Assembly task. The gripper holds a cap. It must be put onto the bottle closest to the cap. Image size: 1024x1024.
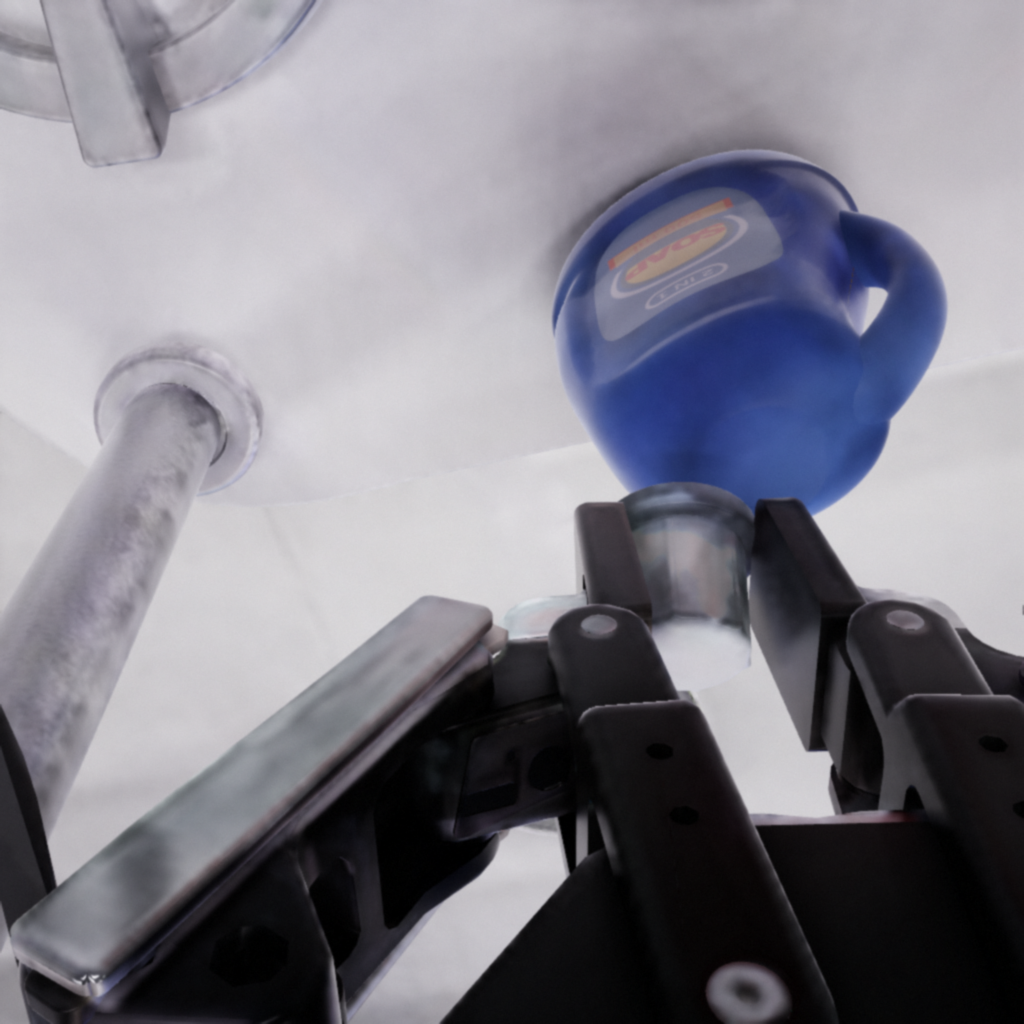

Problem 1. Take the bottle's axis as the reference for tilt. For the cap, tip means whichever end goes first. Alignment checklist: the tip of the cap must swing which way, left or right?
left
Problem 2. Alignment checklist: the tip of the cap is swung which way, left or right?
right
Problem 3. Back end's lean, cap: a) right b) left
b
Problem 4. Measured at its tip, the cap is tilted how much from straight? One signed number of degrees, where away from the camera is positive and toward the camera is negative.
-14°
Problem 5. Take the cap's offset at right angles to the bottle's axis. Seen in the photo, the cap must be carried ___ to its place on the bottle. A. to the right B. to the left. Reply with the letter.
A
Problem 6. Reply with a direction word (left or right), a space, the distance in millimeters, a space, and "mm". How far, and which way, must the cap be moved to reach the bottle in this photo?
right 17.1 mm
